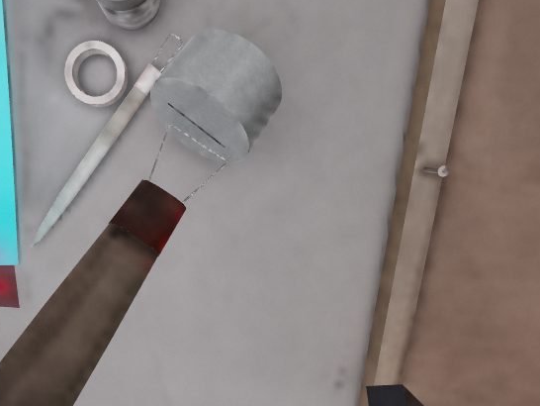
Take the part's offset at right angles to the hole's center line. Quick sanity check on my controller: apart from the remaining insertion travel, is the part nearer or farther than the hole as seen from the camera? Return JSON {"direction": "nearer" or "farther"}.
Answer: {"direction": "farther"}
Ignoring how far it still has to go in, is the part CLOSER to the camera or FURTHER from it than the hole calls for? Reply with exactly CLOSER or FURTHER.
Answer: FURTHER
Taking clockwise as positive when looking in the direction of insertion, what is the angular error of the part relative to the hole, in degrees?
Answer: -5.5°
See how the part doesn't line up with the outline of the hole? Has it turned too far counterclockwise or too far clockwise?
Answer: counterclockwise
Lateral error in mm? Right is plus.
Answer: 7.1 mm
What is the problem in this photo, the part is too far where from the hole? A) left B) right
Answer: B
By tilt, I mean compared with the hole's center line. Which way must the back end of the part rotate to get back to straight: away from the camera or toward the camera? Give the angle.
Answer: Away from the camera, 22.7°
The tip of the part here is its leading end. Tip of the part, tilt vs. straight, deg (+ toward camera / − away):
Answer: -22.7°
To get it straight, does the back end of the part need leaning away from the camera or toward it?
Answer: Away from the camera
